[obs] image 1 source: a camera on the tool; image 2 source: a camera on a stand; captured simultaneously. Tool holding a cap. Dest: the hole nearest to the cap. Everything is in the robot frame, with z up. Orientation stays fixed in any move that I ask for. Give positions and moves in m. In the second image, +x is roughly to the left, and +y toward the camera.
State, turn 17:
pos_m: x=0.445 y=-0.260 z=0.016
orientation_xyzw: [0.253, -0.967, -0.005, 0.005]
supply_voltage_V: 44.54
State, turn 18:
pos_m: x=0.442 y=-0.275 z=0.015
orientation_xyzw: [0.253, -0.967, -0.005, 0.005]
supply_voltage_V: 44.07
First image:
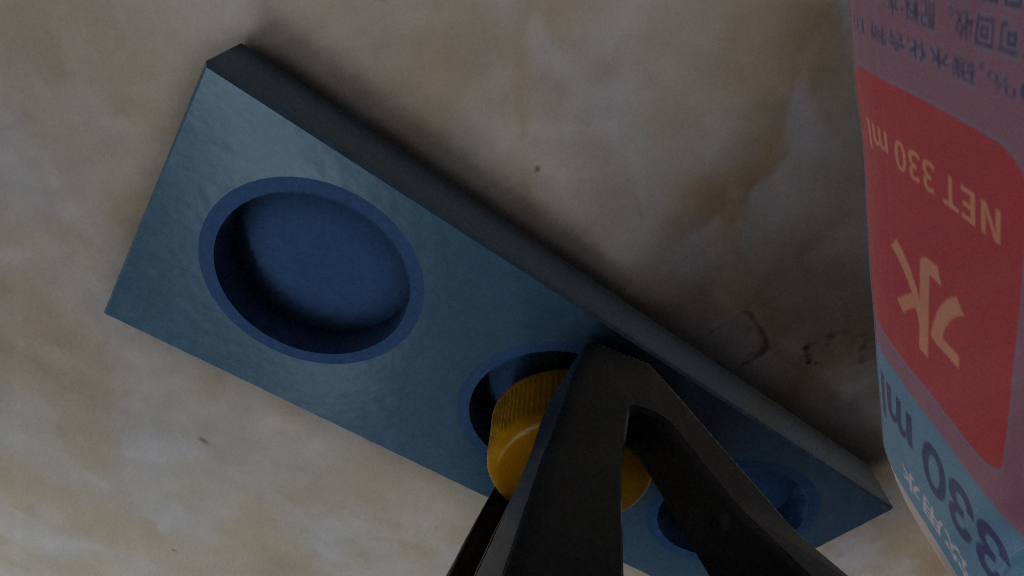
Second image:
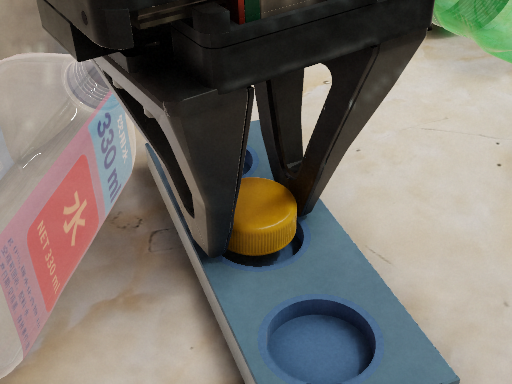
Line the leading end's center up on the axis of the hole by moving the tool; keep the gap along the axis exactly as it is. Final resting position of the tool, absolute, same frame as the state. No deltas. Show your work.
Now at x=0.442 y=-0.275 z=0.015
Move by x=-0.001 y=0.004 z=0.000
x: 0.442 - 0.001 = 0.441
y: -0.275 + 0.004 = -0.271
z: 0.015 + 0.000 = 0.015
=> x=0.441 y=-0.271 z=0.015
